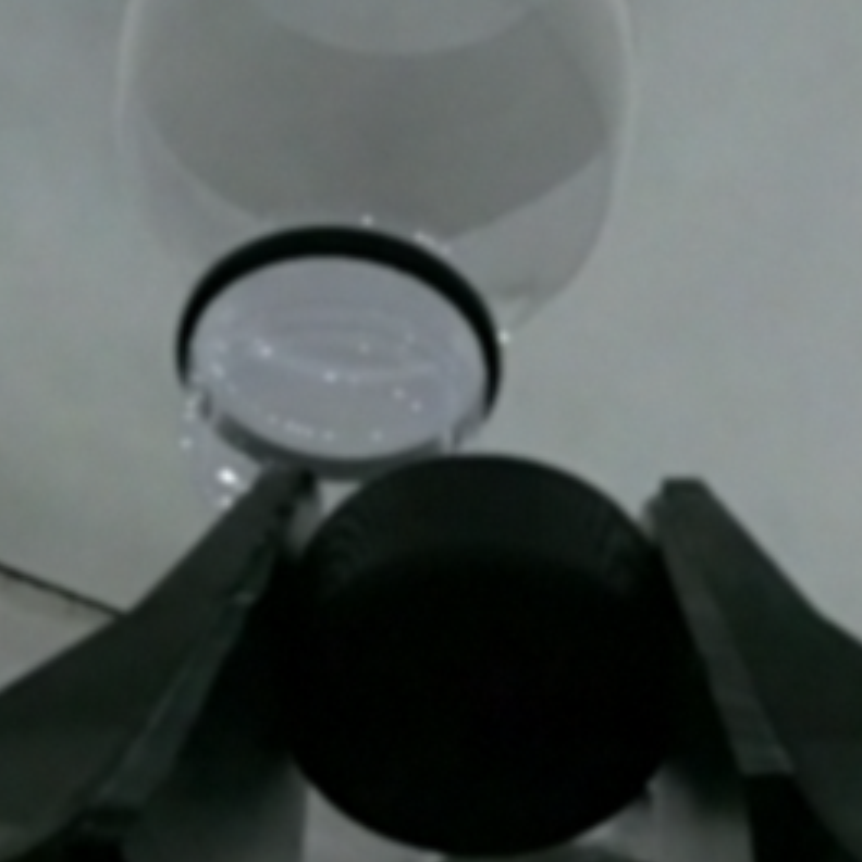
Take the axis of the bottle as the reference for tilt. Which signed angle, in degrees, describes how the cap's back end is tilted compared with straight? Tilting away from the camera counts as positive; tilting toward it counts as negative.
-15.0°
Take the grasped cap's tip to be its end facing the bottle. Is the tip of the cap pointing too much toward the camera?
No
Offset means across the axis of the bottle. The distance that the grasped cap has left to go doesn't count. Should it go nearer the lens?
No
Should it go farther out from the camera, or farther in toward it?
Farther out from the camera, 2.9 mm.
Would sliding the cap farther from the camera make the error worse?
No
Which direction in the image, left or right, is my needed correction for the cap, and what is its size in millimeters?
Left, 13.6 mm
